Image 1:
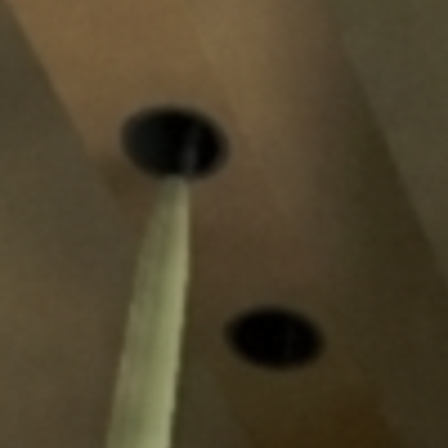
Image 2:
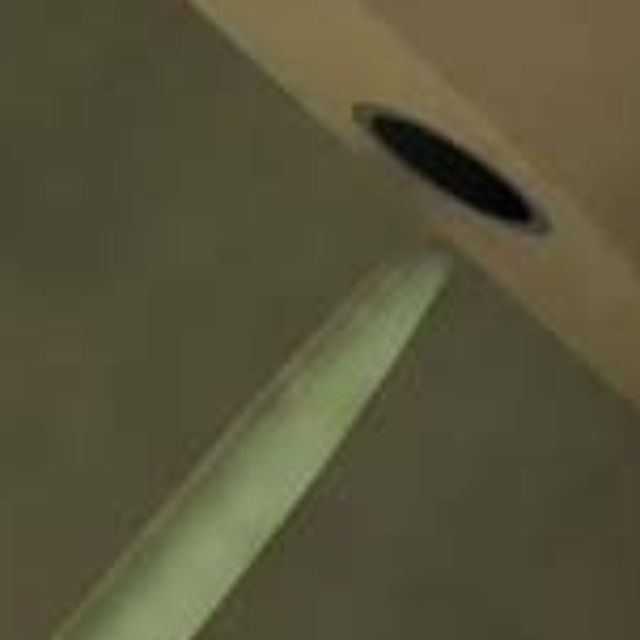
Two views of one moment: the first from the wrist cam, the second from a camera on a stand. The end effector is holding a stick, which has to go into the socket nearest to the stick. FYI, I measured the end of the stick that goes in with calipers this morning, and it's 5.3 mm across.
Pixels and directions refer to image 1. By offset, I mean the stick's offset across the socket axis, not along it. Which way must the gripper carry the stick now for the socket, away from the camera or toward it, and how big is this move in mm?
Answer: Toward the camera, 2 mm.

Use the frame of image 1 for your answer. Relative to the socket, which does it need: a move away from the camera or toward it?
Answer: toward

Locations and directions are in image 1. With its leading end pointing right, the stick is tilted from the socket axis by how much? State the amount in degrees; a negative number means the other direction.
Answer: -1.0

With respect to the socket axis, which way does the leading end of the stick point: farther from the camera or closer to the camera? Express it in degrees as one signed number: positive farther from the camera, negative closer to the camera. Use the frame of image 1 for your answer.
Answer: 17.7
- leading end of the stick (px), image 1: (174, 182)
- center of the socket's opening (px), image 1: (175, 144)
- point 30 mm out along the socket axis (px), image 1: (137, 358)
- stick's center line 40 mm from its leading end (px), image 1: (144, 400)
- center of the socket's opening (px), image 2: (451, 169)
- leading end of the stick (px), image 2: (438, 244)
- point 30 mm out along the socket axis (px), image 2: (158, 630)
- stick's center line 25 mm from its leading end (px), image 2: (175, 570)
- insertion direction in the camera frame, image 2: [0.52, -0.82, 0.25]
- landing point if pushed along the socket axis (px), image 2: (471, 192)
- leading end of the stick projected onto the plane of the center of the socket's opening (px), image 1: (178, 159)

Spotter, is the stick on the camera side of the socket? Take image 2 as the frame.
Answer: No
